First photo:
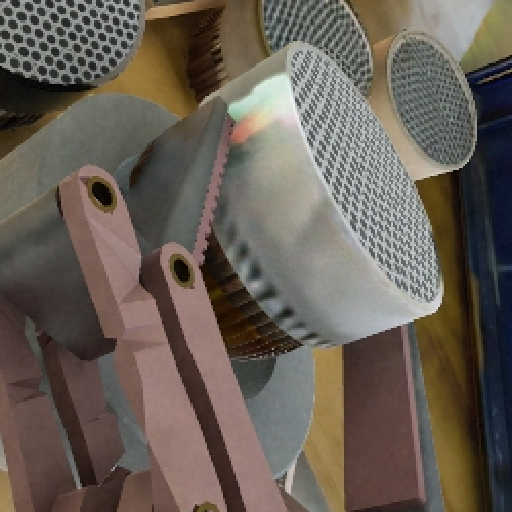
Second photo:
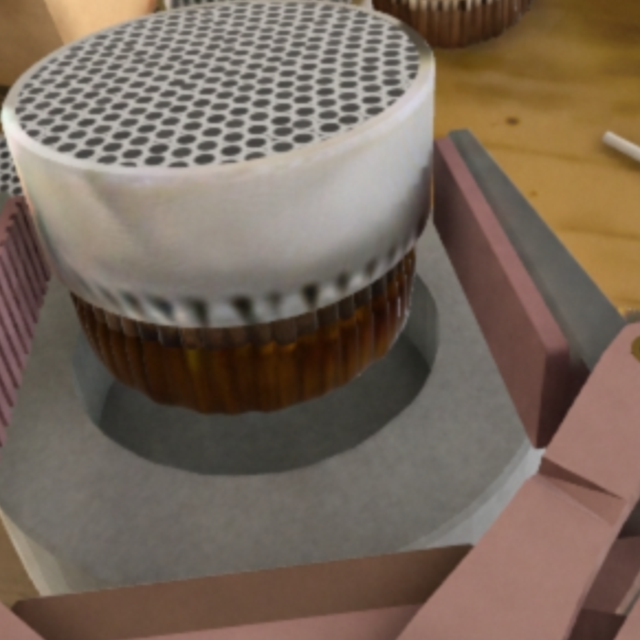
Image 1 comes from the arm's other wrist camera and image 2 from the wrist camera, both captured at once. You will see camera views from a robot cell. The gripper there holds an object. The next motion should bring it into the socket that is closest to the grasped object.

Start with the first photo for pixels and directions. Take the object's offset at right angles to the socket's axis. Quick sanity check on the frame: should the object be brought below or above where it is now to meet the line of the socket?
Below

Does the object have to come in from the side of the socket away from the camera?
Yes

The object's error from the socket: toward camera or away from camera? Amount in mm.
Away from camera, 6.6 mm.
